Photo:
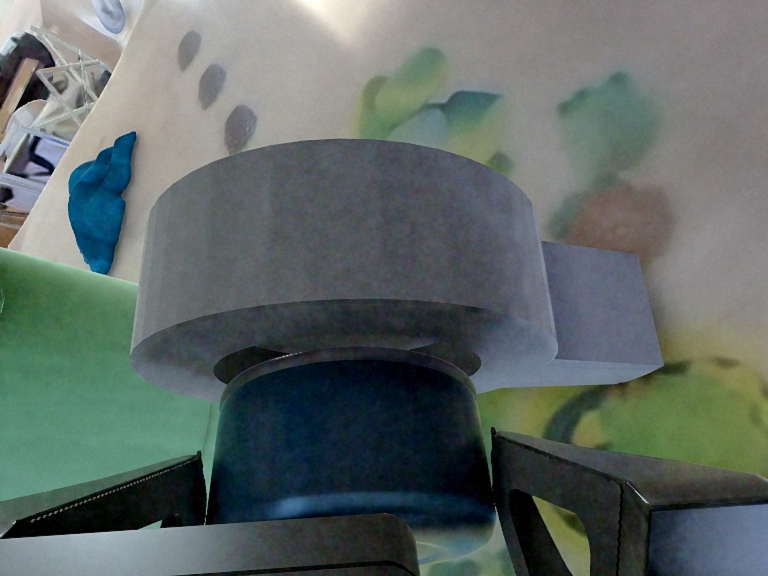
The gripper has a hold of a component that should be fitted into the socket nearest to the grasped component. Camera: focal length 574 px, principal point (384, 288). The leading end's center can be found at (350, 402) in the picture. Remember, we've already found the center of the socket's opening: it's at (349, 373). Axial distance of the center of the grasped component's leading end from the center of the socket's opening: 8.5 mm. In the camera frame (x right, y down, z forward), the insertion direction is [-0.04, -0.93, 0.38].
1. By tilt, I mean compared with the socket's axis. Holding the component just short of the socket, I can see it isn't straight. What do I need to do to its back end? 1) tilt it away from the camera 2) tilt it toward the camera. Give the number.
1
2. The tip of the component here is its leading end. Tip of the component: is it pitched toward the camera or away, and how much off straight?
Away, 11°
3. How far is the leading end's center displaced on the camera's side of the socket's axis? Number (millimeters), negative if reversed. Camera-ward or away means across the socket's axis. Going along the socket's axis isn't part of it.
+0.7
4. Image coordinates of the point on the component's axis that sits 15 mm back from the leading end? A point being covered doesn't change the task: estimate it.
(351, 455)
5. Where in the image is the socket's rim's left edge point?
(216, 377)
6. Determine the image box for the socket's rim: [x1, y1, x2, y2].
[213, 334, 480, 399]
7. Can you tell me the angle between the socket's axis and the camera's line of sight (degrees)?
76
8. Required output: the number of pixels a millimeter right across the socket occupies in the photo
3.5
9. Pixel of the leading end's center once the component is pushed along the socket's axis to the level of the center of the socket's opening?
(349, 373)
